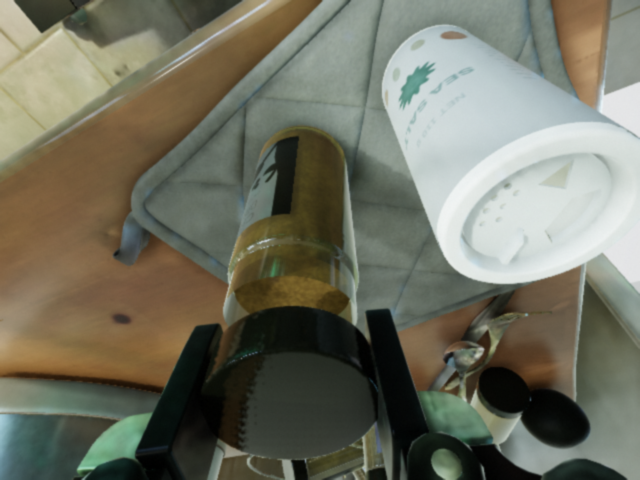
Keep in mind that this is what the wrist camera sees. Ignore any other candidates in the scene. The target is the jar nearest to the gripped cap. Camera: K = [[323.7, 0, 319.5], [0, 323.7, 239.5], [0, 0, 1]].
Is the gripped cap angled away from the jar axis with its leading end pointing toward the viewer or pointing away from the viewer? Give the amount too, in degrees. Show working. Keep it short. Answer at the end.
If it were straight, the gripped cap would be seen about 65° from end-on
It's seen about 51° from end-on
Its rear end leans 65 - 51 = 14° toward the viewer, so its leading end points away from the viewer
Answer: Away, 14°
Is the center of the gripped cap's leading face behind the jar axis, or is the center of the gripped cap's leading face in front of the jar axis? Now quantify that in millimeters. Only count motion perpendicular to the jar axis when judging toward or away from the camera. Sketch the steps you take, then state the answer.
Leading end at (293, 365), jar at (292, 295)
Gap along the axis ≈ 21.8 mm
Pushed straight on, it lands at (297, 301)
Its miss has a component of 5.8 px away from the viewer
Scale that way ≈ 1.87 px/mm
Offset = 5.8 / 1.87 = 3.1 mm
Answer: Behind, 3.1 mm
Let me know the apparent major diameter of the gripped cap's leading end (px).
160 px
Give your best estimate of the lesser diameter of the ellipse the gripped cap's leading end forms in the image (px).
108 px
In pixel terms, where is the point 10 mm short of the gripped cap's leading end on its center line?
(292, 399)
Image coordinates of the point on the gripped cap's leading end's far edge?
(290, 413)
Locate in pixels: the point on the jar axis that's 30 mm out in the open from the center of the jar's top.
(285, 391)
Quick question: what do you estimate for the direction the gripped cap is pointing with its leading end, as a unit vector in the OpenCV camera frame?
[-0.04, -0.50, 0.87]
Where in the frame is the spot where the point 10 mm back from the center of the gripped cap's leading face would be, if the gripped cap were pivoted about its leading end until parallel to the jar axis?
(291, 403)
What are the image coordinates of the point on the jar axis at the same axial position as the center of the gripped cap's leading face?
(287, 360)
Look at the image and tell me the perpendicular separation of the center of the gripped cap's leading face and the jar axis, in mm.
3.5 mm
